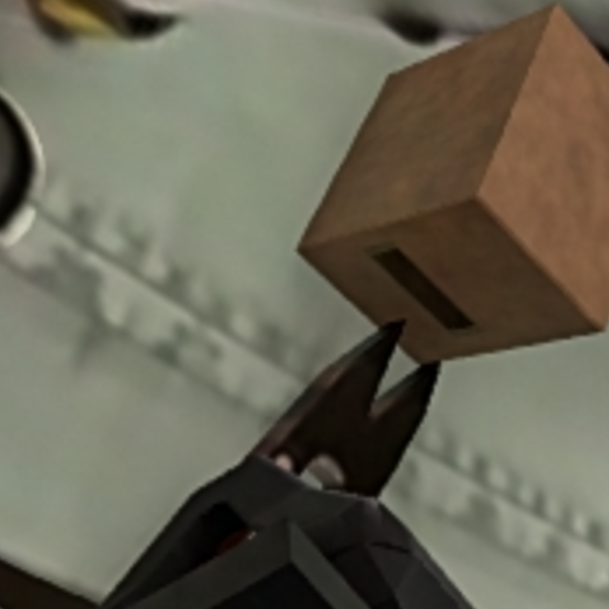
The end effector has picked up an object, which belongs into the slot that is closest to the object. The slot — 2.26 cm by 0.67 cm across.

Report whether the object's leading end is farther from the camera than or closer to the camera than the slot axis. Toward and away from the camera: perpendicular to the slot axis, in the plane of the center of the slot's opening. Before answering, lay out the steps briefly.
Leading end at (416, 341), slot at (424, 291)
Gap along the axis ≈ 2.8 mm
Pushed straight in, it lands at (421, 329)
Its miss has a component of 36.1 px farther from the camera
Scale that way ≈ 2.83 px/mm
Offset = 36.1 / 2.83 = 12.8 mm
Answer: Farther
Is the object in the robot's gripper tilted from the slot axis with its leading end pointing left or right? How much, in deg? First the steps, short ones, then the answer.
Leading end at (416, 341)
30 mm back along its center line: (327, 458)
If it were straight, that would be at (355, 477)
The difference has a component of 33.0 px left
At about 5.81 px/mm, that's 33.0 / 5.81 = 5.7 mm
Its back end leans asin(5.7 / 30) = 11° that way, so its leading end points right
Answer: 11° right
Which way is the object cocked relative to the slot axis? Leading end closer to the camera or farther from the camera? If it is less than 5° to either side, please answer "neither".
neither
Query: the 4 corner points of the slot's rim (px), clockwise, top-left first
(370, 255), (397, 248), (476, 325), (449, 331)
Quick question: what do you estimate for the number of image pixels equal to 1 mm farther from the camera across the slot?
3.0
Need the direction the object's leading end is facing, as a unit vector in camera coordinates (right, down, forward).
[0.54, -0.55, 0.64]
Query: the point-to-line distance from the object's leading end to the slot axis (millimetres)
12.9
